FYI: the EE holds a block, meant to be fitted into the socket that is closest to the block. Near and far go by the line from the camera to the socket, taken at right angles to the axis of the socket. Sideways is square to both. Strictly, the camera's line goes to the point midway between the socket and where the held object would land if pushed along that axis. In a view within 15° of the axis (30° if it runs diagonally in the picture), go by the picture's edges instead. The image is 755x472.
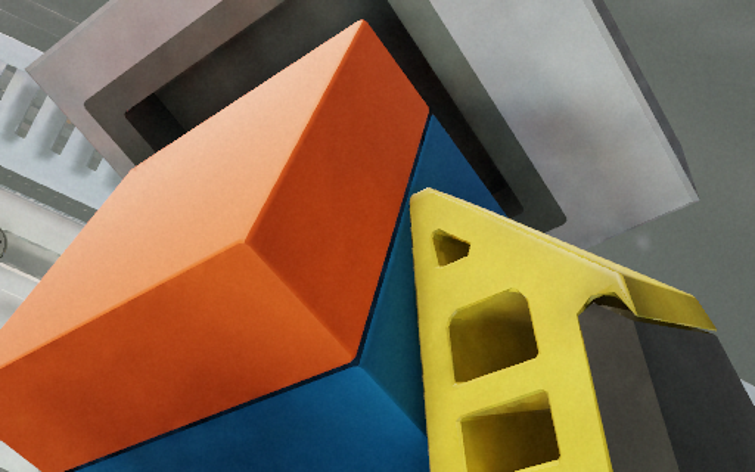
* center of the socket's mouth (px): [321, 162]
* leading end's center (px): [335, 218]
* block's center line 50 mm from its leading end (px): [246, 438]
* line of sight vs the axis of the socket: 31°
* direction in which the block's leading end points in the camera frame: [0.19, -0.60, 0.77]
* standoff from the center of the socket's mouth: 12.0 mm
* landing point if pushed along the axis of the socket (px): [348, 186]
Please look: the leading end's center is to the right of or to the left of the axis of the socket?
right
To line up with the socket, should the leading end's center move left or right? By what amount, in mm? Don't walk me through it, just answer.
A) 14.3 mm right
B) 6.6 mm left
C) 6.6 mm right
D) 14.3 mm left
B
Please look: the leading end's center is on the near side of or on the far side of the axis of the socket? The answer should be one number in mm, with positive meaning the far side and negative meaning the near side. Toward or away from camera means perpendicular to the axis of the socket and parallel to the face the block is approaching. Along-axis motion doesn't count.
+2.5
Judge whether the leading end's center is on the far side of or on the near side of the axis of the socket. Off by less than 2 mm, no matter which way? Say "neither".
far side
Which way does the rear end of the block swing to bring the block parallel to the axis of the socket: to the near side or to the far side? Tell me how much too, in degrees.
near side, 5°
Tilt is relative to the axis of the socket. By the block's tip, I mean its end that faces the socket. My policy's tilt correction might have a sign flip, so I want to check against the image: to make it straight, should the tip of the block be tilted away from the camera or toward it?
The tip should be tilted away from the camera.
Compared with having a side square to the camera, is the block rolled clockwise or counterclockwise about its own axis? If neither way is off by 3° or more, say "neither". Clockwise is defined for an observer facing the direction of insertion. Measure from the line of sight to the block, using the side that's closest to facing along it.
clockwise
